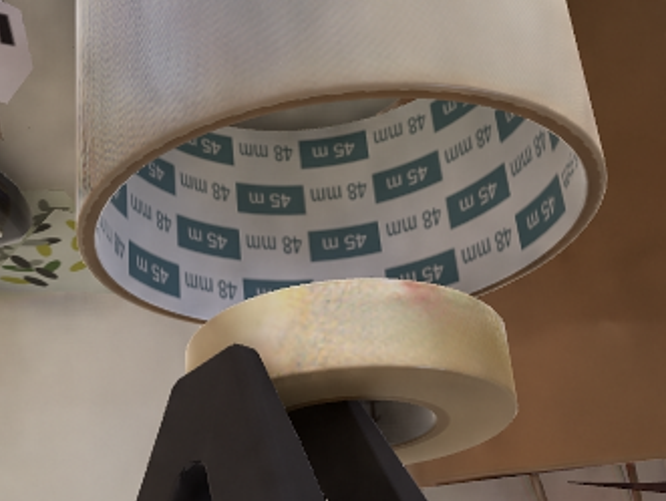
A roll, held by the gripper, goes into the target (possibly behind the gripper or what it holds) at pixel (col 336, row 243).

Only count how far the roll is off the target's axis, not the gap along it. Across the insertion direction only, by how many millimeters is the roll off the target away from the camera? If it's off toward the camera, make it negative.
-1.6 mm
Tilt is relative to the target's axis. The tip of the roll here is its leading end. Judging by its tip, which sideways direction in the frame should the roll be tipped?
Left
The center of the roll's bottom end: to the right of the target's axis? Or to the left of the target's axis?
Left
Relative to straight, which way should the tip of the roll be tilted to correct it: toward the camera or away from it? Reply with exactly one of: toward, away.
toward
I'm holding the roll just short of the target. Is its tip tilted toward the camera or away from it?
Away from the camera.
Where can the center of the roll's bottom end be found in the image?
(343, 350)
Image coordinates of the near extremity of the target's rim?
(321, 105)
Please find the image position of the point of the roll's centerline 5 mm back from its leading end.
(345, 381)
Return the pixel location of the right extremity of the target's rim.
(581, 212)
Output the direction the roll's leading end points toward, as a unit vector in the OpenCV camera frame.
[-0.03, -0.91, 0.41]
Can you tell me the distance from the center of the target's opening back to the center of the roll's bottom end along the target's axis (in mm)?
18.6 mm
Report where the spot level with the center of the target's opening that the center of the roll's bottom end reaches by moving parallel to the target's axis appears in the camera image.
(330, 239)
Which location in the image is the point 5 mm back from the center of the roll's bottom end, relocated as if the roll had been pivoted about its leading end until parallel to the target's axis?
(346, 382)
